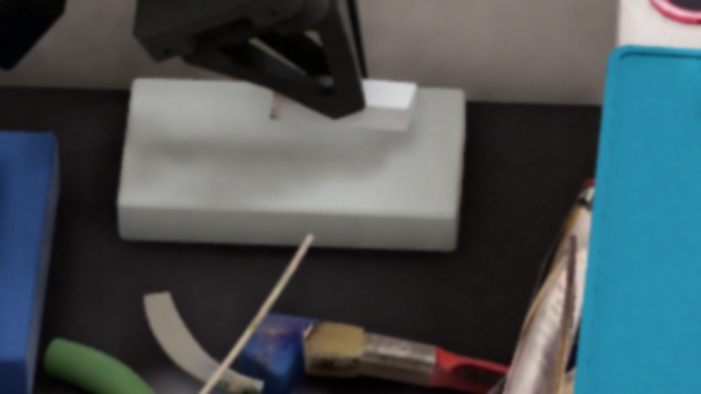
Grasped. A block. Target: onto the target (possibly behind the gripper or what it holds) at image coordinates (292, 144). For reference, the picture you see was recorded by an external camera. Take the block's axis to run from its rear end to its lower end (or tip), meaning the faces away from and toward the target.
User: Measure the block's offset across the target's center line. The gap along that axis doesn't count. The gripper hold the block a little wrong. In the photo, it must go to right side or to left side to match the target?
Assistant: Left side
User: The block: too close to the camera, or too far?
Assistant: Too close
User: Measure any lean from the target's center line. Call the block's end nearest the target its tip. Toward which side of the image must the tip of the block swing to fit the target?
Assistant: Right
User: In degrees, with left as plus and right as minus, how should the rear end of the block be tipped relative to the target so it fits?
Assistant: +4°
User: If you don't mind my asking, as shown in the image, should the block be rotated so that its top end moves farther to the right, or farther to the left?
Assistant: Its top end should move 4° farther to the left.
